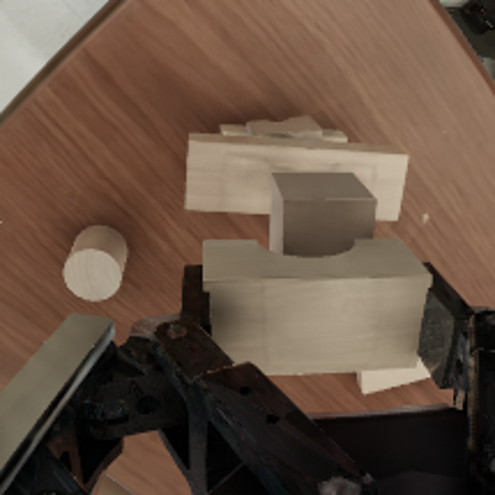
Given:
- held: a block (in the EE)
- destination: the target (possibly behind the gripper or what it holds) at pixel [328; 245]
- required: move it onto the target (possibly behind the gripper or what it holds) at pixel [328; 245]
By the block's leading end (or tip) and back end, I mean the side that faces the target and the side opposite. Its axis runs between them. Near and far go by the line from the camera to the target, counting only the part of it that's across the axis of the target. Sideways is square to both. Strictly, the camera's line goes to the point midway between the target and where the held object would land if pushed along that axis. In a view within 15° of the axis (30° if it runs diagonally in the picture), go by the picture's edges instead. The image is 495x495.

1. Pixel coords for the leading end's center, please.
(301, 283)
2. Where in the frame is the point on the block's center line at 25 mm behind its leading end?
(316, 321)
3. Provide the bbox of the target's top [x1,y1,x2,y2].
[279, 198, 378, 291]
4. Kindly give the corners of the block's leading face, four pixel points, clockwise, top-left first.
(202, 239), (400, 237), (389, 320), (203, 325)
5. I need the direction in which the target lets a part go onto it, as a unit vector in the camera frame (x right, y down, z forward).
[-0.03, -0.35, 0.94]
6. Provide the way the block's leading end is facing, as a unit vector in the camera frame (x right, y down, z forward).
[-0.02, -0.29, 0.96]
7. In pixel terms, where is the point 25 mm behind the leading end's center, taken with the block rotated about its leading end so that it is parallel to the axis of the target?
(317, 325)
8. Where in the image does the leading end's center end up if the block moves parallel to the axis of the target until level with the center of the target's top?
(300, 279)
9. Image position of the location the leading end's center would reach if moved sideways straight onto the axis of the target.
(330, 249)
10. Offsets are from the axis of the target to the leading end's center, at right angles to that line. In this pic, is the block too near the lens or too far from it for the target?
Too far
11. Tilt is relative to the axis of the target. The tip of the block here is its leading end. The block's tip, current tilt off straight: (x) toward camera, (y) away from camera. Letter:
y
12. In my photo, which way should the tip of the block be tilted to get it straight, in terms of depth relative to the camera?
Toward the camera
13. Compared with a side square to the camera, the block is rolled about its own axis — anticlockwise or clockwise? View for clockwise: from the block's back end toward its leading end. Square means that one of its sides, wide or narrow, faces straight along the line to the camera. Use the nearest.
Clockwise
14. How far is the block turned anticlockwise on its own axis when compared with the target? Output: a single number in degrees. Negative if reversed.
-1
